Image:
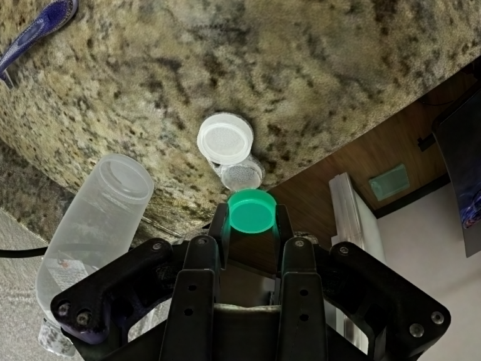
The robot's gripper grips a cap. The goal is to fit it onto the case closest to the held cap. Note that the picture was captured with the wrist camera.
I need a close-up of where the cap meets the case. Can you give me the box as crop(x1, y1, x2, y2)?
crop(180, 120, 300, 240)
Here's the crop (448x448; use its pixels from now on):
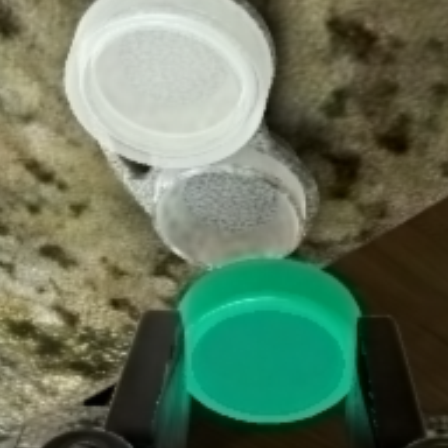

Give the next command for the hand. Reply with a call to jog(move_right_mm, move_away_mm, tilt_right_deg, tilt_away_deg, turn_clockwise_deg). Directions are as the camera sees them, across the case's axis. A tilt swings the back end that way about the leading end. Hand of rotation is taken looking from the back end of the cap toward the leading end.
jog(-9.5, -4.2, -3, 12, 0)
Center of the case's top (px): (226, 223)
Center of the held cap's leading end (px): (268, 329)
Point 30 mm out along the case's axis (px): (204, 368)
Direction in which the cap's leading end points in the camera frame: [0.06, -0.59, 0.80]
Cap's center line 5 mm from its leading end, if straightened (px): (266, 354)
